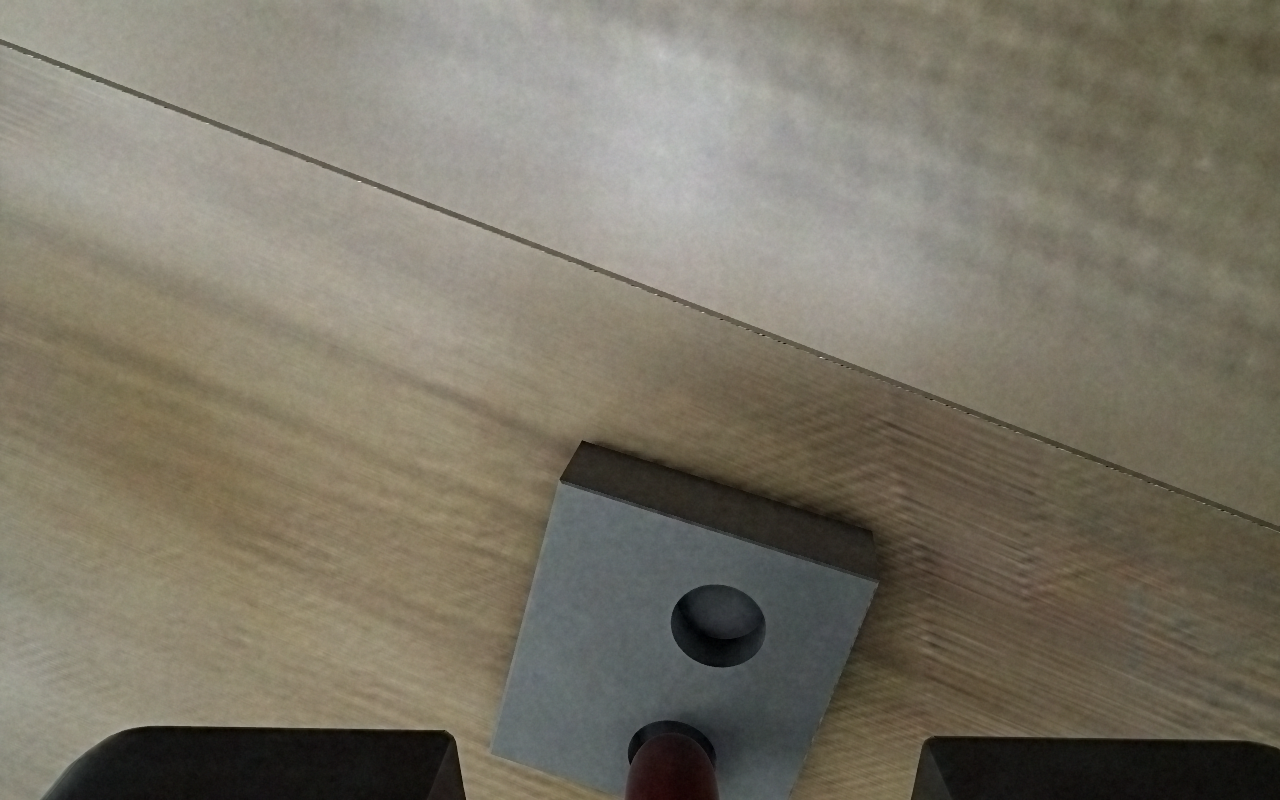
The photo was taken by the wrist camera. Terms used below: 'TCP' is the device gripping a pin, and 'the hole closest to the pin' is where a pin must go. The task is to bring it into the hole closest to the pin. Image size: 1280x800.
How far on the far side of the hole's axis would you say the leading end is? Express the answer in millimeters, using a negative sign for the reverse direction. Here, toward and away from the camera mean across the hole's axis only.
-1
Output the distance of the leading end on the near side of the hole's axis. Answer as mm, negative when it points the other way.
1
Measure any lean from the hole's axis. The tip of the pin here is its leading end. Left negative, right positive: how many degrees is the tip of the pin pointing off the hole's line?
-5°
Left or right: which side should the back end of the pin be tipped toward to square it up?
Left
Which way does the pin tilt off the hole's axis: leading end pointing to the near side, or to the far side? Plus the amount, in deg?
far side, 18°
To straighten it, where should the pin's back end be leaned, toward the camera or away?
It should be leaned away from the camera.
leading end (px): (671, 769)
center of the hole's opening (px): (671, 758)
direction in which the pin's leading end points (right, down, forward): [0.02, -0.05, 1.00]
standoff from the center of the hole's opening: 4 mm
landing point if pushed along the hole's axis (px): (673, 756)
